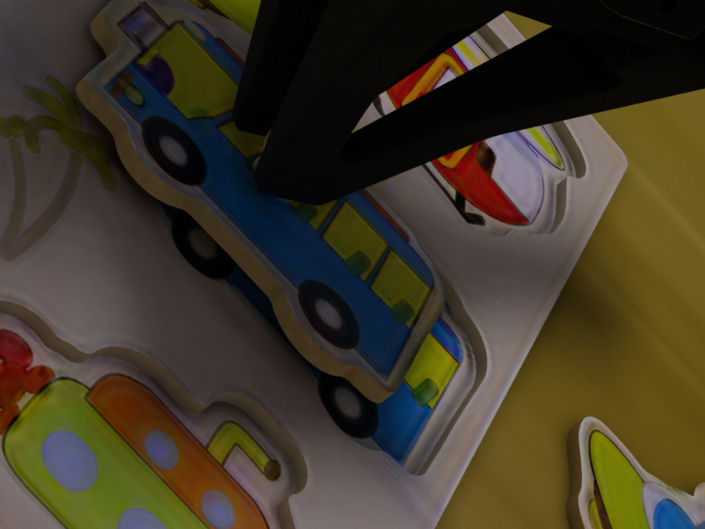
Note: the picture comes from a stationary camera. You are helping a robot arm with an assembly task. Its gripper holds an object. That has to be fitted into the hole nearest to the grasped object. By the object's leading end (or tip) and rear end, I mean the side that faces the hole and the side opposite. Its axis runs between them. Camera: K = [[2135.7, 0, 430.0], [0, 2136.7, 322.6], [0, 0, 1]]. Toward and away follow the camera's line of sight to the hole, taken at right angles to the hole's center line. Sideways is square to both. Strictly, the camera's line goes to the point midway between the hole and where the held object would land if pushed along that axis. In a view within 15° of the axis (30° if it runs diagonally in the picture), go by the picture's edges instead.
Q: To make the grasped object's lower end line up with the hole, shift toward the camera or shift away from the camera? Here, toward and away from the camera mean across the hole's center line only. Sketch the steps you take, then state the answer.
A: Leading end at (253, 189), hole at (308, 252)
Gap along the axis ≈ 4.2 mm
Pushed straight in, it lands at (238, 201)
Its miss has a component of 22.8 px toward the camera
Scale that way ≈ 3.4 px/mm
Offset = 22.8 / 3.4 = 6.7 mm
=> Away
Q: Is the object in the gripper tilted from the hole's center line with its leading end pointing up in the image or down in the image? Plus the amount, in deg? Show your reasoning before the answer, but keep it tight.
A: Leading end at (253, 189)
10 mm back along its center line: (292, 155)
If it were straight, that would be at (290, 158)
The difference has a component of 2.0 px up in the image
At about 5.96 px/mm, that's 2.0 / 5.96 = 0.3 mm
Its rear end leans asin(0.3 / 10) = 2° that way, so its leading end points down in the image
=> Down, 2°
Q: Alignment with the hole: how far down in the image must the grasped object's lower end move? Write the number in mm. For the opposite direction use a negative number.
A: 14.4
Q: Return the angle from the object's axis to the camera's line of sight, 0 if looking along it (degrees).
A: 61°
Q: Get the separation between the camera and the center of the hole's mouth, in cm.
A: 37.5 cm
